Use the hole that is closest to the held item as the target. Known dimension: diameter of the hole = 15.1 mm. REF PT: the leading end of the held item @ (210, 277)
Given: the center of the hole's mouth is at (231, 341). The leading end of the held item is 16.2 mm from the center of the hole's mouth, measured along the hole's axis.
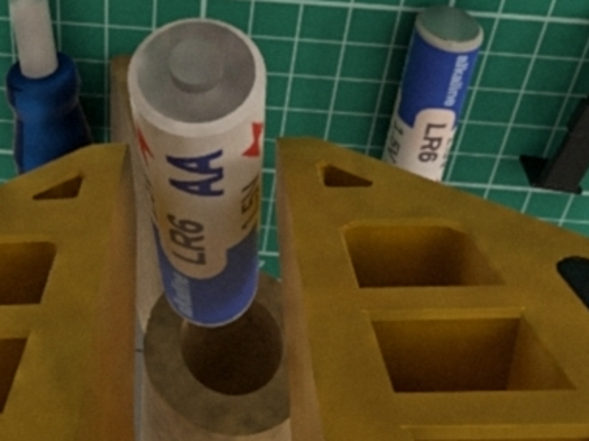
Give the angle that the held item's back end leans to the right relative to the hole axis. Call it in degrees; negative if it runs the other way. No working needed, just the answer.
-3
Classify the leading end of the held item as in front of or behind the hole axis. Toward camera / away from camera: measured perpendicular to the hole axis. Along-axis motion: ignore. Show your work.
Leading end at (210, 277), hole at (231, 341)
Gap along the axis ≈ 16.2 mm
Pushed straight in, it lands at (203, 347)
Its miss has a component of 10.6 px toward the viewer
Scale that way ≈ 6.82 px/mm
Offset = 10.6 / 6.82 = 1.6 mm
=> in front
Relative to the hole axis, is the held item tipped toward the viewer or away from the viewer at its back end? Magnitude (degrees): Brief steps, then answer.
If it were straight, the held item would be seen about 34° from end-on
It's seen about 20° from end-on
Its back end leans 34 - 20 = 14° toward the viewer, so its leading end points away from the viewer
=> toward, 14°
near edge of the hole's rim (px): (226, 395)
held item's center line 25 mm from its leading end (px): (204, 191)
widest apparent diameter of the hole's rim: 107 px
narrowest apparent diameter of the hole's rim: 99 px
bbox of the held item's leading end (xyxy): [162, 229, 257, 329]
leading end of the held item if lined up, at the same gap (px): (239, 271)
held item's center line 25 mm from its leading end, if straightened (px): (222, 146)
